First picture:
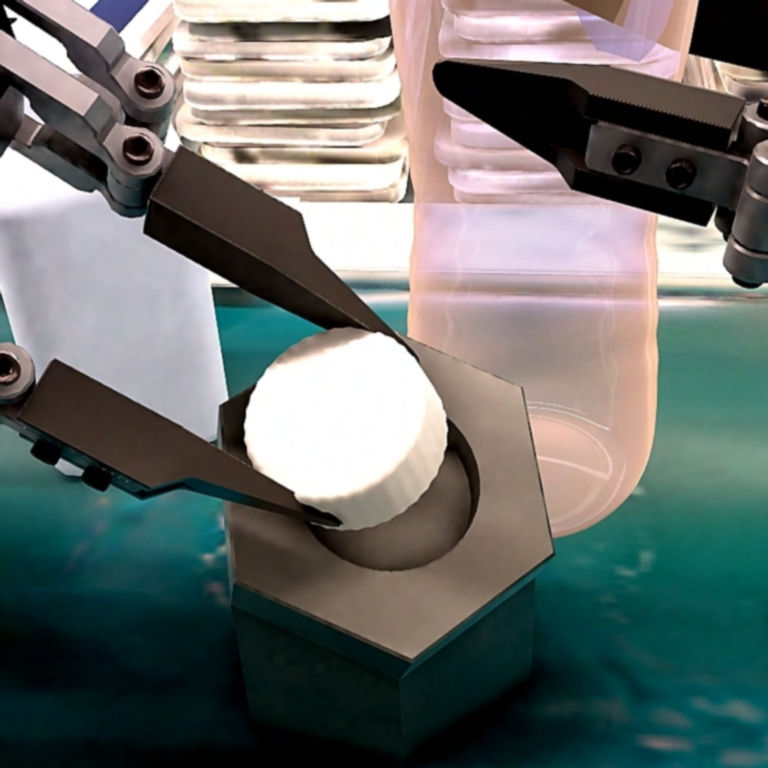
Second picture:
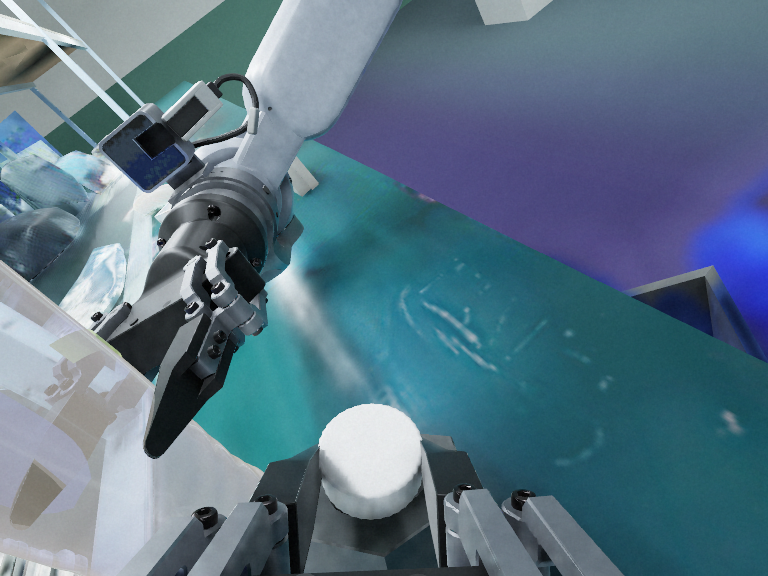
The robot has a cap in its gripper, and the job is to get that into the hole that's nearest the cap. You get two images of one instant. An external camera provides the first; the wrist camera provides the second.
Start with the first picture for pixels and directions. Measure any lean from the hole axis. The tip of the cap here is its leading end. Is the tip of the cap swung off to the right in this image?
Yes.
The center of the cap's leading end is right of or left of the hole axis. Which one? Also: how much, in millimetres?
7.8 mm left
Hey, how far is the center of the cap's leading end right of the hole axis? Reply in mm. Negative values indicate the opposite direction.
-7.8
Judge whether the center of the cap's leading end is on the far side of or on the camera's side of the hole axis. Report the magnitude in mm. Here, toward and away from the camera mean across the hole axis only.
0.7 mm to the far side
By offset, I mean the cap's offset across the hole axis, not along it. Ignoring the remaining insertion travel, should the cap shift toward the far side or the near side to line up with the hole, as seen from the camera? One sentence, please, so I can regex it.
It should shift toward the near side.
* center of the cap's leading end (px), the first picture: (358, 442)
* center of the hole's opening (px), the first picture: (386, 478)
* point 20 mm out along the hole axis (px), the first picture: (402, 441)
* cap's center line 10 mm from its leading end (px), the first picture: (340, 421)
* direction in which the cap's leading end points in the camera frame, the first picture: [0.32, 0.45, 0.84]
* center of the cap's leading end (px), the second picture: (372, 469)
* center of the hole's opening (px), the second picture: (377, 480)
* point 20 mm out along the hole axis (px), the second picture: (366, 434)
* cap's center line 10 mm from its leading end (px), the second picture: (370, 454)
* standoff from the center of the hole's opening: 10.4 mm
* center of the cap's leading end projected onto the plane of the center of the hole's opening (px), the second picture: (378, 493)
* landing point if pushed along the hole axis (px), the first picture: (352, 462)
